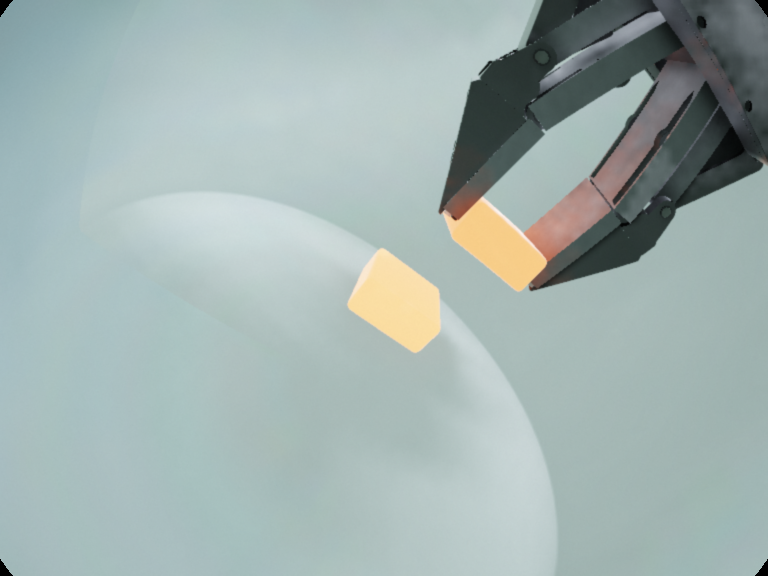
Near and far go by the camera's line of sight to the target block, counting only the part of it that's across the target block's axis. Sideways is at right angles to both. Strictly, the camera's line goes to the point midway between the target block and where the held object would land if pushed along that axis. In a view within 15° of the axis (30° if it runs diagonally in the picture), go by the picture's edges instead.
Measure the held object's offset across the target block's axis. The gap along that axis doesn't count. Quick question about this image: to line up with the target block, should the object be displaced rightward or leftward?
It should be displaced leftward.
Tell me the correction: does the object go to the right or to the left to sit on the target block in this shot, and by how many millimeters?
To the left, 9.3 millimeters
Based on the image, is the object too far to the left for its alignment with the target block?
No
